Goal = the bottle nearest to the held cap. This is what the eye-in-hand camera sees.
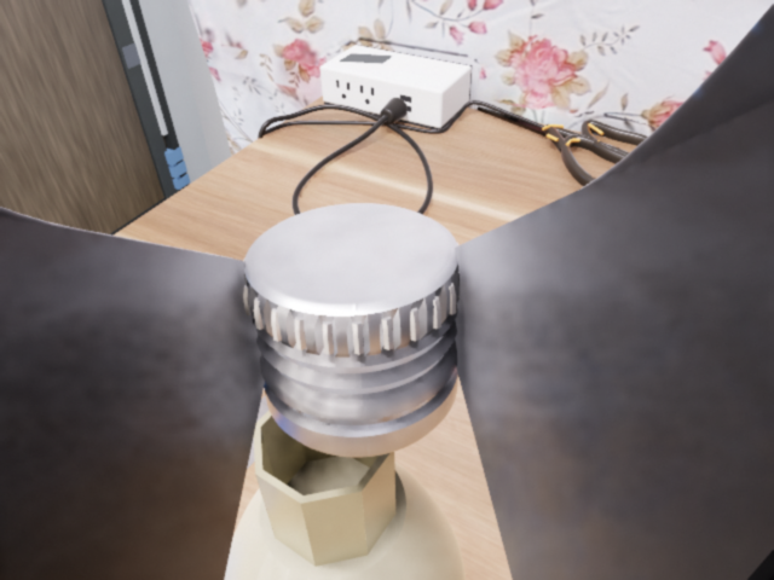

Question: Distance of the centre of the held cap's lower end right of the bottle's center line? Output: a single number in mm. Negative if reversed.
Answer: 8.4

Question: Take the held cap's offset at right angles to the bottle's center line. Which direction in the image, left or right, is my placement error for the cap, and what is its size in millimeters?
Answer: Right, 8.4 mm

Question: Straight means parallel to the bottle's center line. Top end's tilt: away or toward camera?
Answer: away

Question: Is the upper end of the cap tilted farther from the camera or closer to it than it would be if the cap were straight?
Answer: farther
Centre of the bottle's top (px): (322, 436)
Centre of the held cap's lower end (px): (362, 387)
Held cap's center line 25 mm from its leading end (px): (353, 267)
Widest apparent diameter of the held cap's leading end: 188 px
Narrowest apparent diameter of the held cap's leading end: 131 px
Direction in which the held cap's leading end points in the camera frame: [0.04, 0.83, 0.56]
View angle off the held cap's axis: 47 deg
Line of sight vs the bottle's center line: 35 deg
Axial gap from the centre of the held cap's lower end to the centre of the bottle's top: 14.0 mm
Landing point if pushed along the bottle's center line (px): (366, 433)
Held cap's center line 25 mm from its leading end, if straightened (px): (354, 280)
